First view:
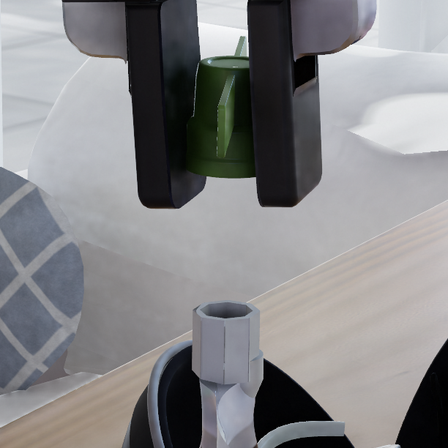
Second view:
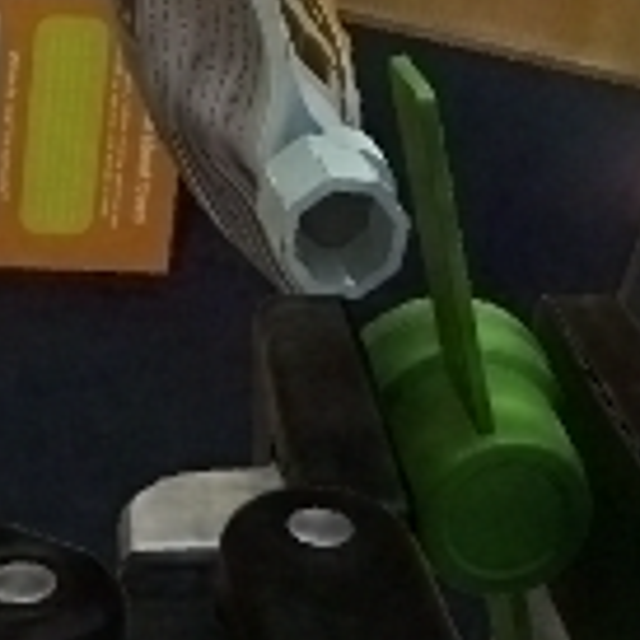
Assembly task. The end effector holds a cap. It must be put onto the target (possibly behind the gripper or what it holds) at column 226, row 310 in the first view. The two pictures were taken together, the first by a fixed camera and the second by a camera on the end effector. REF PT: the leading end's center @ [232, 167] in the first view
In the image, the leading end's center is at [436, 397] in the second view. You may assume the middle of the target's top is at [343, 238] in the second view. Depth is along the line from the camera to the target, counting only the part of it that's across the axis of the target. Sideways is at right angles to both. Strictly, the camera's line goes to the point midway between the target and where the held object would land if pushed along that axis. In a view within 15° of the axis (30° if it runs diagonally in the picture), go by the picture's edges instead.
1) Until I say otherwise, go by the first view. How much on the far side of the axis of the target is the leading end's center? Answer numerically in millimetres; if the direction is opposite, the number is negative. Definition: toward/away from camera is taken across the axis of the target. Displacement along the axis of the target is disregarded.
-3
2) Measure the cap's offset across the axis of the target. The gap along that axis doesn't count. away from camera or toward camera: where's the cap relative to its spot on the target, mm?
toward camera, 3 mm
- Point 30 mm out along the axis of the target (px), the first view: [228, 155]
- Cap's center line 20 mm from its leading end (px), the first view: [234, 61]
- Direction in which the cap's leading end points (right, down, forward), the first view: [-0.05, 0.97, 0.24]
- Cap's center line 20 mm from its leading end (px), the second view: [509, 522]
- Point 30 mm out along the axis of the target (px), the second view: [423, 378]
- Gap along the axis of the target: 28 mm
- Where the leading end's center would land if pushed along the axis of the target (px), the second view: [359, 263]
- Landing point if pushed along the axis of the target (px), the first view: [230, 314]
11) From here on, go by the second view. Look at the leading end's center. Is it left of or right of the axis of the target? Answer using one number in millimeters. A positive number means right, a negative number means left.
0
